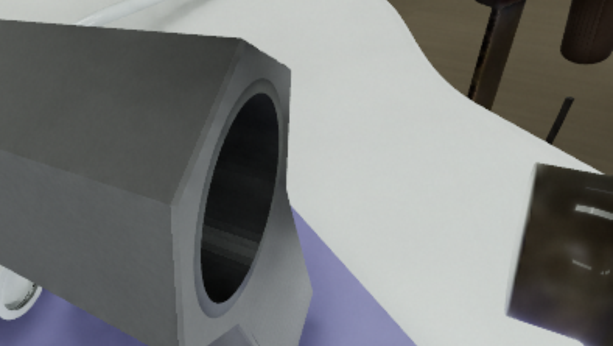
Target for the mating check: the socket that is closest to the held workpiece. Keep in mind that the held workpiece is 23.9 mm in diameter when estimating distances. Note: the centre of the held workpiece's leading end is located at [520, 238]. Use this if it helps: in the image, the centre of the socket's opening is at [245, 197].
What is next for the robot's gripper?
Shift the held workpiece 4 mm down in the image. Then guide it straight in.
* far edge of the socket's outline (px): [271, 202]
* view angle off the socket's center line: 75°
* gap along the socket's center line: 26 mm
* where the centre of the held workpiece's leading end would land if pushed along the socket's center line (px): [252, 171]
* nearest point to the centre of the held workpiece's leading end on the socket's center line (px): [515, 273]
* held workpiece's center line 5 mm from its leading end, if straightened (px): [593, 256]
